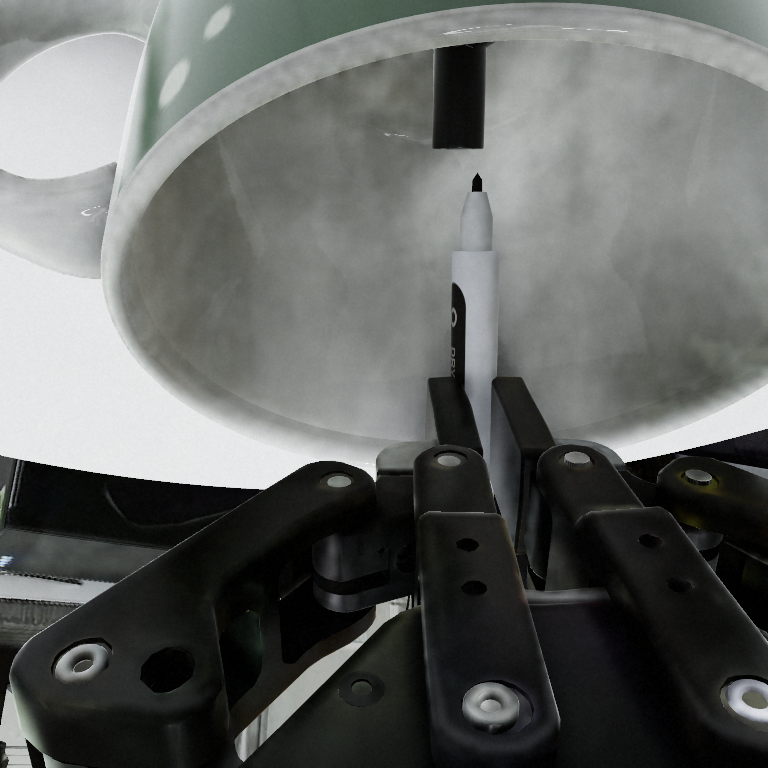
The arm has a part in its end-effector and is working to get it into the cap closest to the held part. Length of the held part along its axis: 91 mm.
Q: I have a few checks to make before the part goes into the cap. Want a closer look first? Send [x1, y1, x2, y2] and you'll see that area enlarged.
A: [360, 130, 590, 360]
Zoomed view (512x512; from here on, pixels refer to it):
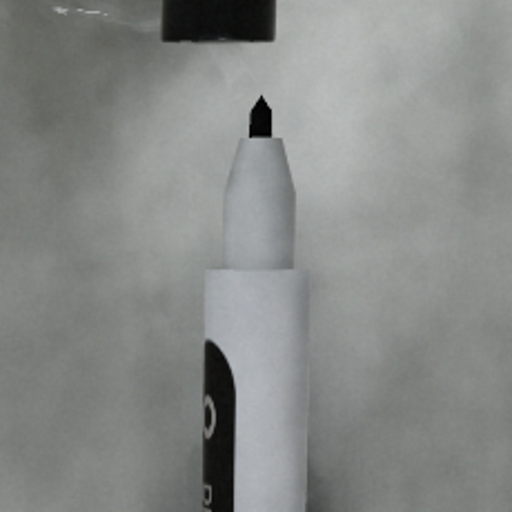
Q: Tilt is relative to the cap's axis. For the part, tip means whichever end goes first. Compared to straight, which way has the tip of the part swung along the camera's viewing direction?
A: Away from the camera
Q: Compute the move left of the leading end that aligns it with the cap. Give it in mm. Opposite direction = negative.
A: 4.1
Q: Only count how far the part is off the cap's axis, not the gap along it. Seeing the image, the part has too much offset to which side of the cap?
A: The right
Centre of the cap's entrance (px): (217, 42)
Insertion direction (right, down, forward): [0.00, -0.96, -0.27]
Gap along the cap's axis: 4.5 mm
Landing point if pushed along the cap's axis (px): (263, 43)
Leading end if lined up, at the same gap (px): (216, 95)
